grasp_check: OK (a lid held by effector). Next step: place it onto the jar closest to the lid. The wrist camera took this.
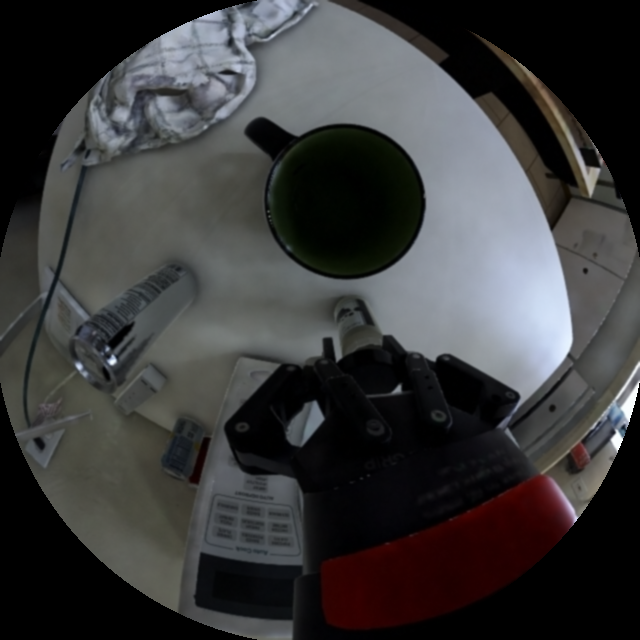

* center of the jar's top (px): (368, 361)
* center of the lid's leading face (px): (364, 371)
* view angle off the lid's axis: 52 degrees
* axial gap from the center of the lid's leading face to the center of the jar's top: 32.1 mm
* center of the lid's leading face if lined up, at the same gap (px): (377, 389)
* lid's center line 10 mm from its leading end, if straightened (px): (367, 382)
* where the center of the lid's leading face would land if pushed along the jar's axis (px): (356, 343)
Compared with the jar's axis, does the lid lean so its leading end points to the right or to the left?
right
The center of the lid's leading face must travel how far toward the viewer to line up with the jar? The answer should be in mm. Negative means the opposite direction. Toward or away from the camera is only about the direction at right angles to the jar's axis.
-21.6
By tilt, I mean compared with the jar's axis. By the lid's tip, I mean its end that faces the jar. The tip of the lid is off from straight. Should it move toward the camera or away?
away
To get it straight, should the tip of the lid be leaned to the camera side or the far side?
Lean it 7° to the far side.
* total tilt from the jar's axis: 7 degrees
